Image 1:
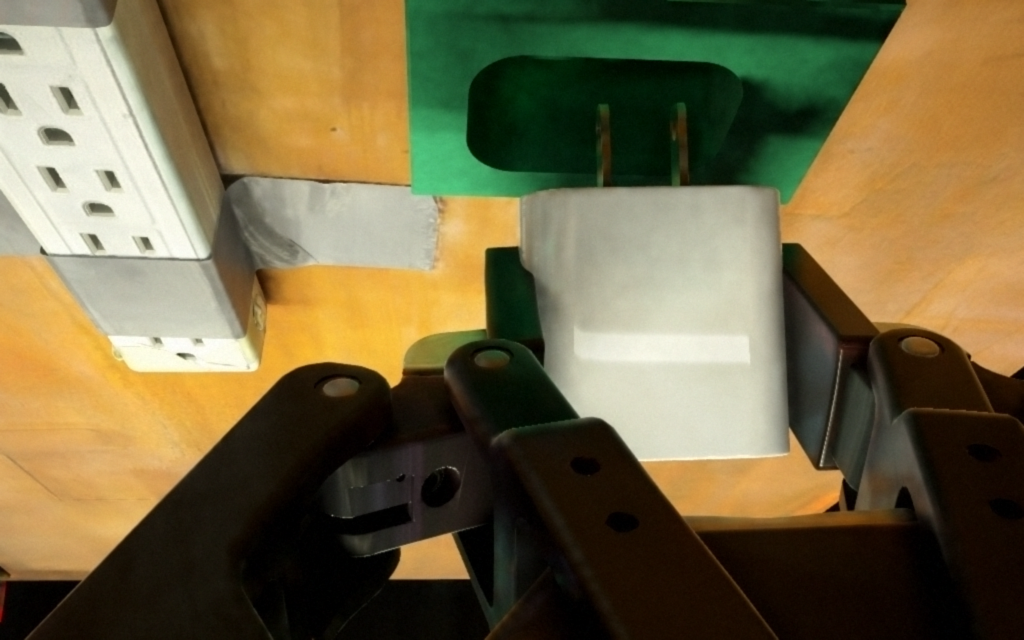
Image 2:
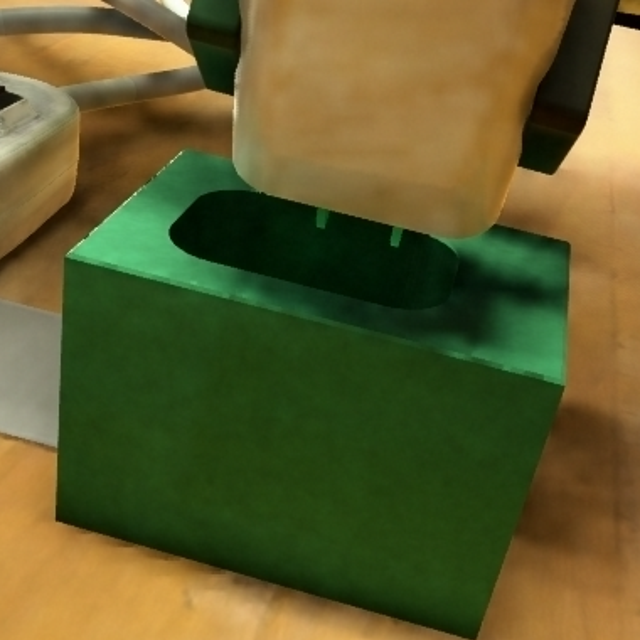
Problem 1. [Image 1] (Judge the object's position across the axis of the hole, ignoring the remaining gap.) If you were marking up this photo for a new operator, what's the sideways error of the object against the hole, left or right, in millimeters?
Right, 7 mm
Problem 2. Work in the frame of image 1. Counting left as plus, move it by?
7 mm
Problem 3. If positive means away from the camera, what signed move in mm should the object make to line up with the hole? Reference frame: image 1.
+5 mm
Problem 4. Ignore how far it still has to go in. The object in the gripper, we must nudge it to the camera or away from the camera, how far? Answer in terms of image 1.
Away from the camera, 5 mm.
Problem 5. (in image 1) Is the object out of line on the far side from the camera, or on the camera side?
On the camera side, 5 mm.
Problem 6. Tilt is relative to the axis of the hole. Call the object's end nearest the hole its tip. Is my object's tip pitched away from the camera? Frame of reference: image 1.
No.
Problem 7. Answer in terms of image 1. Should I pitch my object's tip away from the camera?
Yes.
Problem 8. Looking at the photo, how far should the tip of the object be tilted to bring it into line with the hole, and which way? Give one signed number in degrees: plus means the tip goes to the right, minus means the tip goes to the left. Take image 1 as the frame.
-3°
